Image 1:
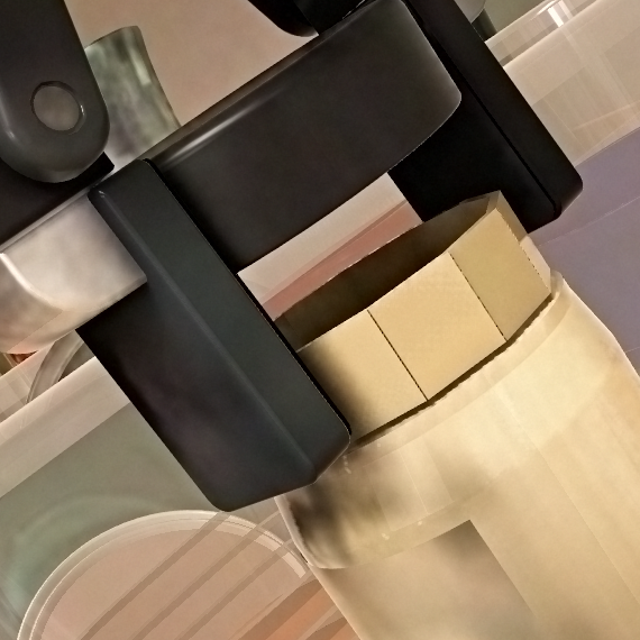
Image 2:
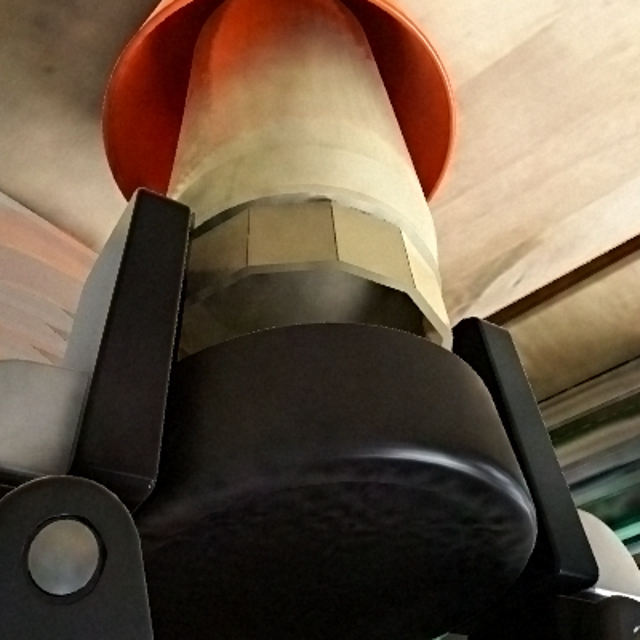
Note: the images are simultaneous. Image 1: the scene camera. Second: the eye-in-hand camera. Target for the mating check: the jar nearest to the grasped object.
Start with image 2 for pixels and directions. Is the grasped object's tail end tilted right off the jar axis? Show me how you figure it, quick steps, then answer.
Leading end at [303, 454]
10 mm back along its center line: [311, 536]
If it were straight, that would be at [307, 536]
The difference has a component of 4.7 px right
At about 8.85 px/mm, that's 4.7 / 8.85 = 0.5 mm
Its tail end leans asin(0.5 / 10) = 3° that way, so its leading end points left
Final answer: Yes

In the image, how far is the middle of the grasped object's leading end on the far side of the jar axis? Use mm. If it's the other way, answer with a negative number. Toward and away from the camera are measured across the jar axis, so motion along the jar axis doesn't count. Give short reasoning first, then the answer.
Image 2: leading end at [303, 454], jar at [302, 373]
Image 1: leading end at [295, 207], jar at [352, 287]
Let g be the gap along the axis, d the offset away from image 2's camera, and s the offset to the right in image 2
s ≈ -0.3 mm
In image 2 it looks 9.8 mm out along the axis: 0.79 g + 0.61 d = 9.8
In image 1 it looks -0.4 mm across the axis (right is positive): -0.96 d - 0.29 s = -0.4
Solving: g = 12.0 mm, d = 0.5 mm
Final answer: 0.5

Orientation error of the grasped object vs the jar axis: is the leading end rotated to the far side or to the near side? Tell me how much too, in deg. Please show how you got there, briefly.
If it were straight, the grasped object would be seen about 59° from end-on
It's seen about 58° from end-on
Its tail end leans 59 - 58 = 1° to the near side, so its leading end points to the far side
Final answer: 1° to the far side
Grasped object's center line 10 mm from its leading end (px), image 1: [249, 139]
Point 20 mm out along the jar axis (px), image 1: [261, 151]
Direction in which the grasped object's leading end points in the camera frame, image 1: [0.56, 0.81, 0.18]
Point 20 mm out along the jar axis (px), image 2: [309, 516]
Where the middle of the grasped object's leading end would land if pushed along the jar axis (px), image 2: [300, 375]
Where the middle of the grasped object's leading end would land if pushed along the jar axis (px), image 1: [349, 288]

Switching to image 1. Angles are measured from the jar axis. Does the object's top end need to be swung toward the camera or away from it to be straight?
The top end needs to be swung away from the camera.

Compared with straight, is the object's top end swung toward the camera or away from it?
The top end is swung toward the camera.
